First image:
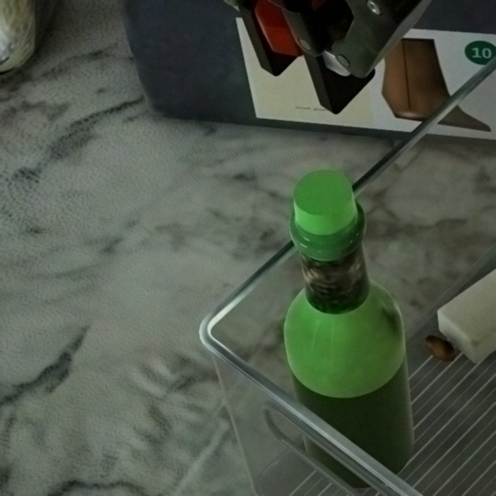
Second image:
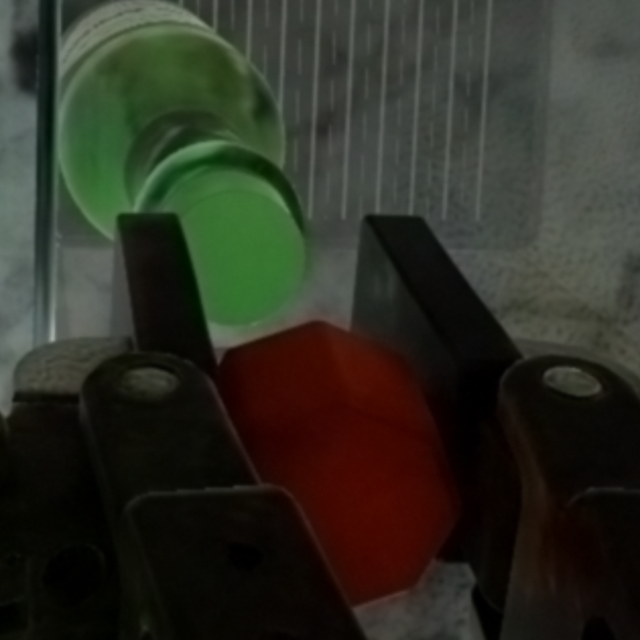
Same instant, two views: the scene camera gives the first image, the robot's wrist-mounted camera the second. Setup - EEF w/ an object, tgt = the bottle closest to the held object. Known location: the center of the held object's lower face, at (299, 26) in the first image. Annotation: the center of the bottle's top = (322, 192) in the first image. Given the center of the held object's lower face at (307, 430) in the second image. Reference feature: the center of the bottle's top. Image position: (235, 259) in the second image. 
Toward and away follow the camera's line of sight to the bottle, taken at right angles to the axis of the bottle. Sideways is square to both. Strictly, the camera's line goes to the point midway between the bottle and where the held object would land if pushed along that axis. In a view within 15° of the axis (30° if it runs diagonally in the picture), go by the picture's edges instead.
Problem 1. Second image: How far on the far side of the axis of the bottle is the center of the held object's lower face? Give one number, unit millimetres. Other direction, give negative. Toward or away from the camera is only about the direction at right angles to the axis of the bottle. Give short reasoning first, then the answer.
The second image: leading end at (307, 430), bottle at (235, 259)
The first image: leading end at (299, 26), bottle at (322, 192)
Let g be the gap along the axis, d the offset away from the second image's camera, and s the offset to the right in the second image
s ≈ -2.1 mm
In the second image it looks 18.2 mm out along the axis: 0.32 g + 0.95 d + 0.01 s = 18.2
In the first image it looks 55.6 mm out along the axis: 0.64 g - 0.72 d - 0.27 s = 55.6
Solving: g = 78.0 mm, d = -7.1 mm
Answer: -7.1

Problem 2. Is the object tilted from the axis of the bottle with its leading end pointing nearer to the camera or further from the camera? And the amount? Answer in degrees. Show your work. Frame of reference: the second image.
If it were straight, the object would be seen about 25° from end-on
It's seen about 35° from end-on
Its tail end leans 35 - 25 = 10° further from the camera, so its leading end points nearer to the camera
Answer: nearer, 10°

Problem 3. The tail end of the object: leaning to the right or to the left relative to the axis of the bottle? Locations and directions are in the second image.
left
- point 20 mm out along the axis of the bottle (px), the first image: (317, 156)
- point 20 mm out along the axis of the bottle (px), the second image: (257, 299)
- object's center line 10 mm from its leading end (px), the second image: (328, 491)
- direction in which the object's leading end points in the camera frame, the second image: [-0.03, -0.33, 0.94]
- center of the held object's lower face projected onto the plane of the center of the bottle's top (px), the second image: (202, 227)
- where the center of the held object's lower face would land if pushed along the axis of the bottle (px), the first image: (321, 177)

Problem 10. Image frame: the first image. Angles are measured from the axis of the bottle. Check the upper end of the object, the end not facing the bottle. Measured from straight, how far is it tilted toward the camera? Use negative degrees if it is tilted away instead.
7°

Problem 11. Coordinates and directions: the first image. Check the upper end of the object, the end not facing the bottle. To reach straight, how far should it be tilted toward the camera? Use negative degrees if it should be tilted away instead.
-7°
